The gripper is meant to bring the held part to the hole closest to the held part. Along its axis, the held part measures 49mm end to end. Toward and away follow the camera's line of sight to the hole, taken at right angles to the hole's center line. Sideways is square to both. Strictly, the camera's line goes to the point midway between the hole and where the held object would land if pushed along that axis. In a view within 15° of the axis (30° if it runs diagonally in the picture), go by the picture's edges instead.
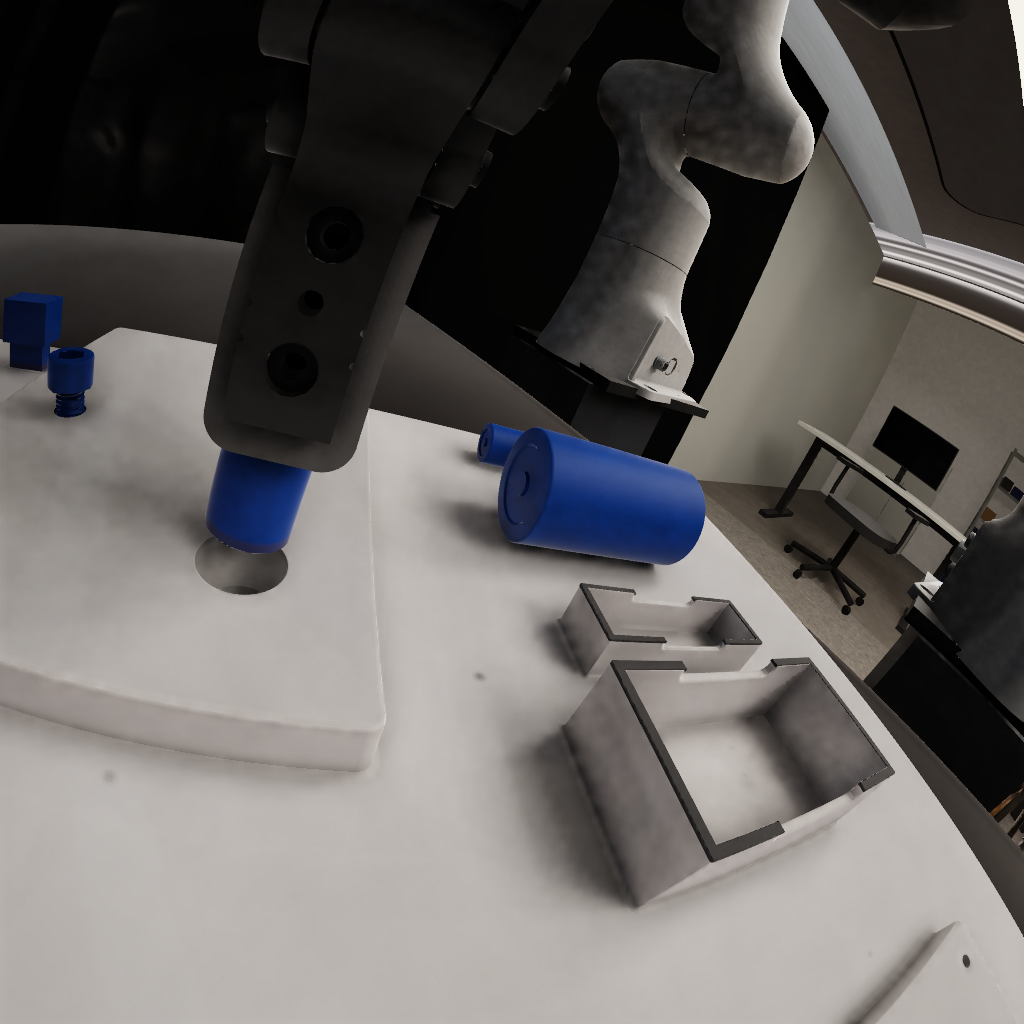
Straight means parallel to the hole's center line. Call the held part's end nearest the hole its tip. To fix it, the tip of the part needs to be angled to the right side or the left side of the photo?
It needs to be angled to the right side.

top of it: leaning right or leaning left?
right

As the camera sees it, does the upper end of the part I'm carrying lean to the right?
Yes

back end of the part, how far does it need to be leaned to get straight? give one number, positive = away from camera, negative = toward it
-3°

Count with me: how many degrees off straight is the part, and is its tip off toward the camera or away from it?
3 degrees, toward the camera.

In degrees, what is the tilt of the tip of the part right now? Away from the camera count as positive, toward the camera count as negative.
-3°

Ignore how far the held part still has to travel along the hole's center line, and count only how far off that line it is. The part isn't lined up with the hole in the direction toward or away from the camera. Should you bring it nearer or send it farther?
Nearer

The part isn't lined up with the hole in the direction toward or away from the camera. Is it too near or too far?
Too far

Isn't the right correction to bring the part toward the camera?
Yes
